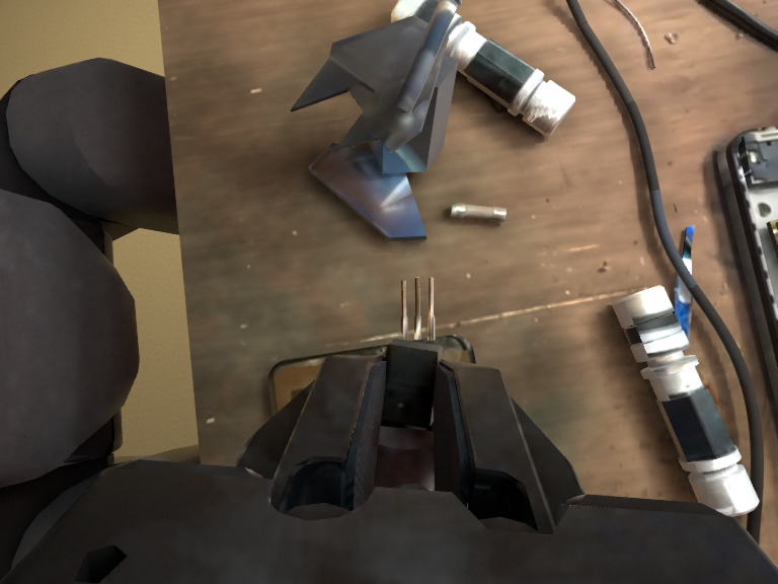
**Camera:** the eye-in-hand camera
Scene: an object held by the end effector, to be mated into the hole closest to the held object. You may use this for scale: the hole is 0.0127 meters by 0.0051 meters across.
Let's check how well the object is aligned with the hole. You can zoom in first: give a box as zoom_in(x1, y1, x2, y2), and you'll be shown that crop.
zoom_in(250, 190, 530, 470)
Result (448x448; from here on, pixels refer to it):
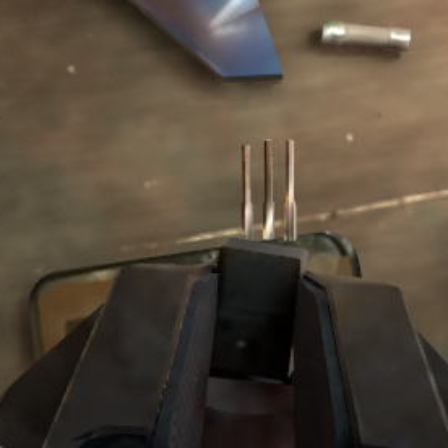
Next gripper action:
Roll the object 12.9° counterclockwise, as seen from its rear end. Then push it straight in.
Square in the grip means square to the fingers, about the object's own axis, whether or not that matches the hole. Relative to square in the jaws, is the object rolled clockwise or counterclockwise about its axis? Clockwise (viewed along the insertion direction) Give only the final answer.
clockwise
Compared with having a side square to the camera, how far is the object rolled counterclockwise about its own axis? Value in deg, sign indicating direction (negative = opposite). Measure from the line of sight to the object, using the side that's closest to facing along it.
-13.5
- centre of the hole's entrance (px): [247, 372]
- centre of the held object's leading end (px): [249, 366]
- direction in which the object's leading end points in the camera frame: [-0.07, 0.98, 0.20]
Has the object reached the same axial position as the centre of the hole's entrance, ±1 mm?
yes
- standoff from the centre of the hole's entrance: 0.7 mm
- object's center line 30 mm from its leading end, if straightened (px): [265, 150]
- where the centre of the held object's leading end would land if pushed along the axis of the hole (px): [249, 371]
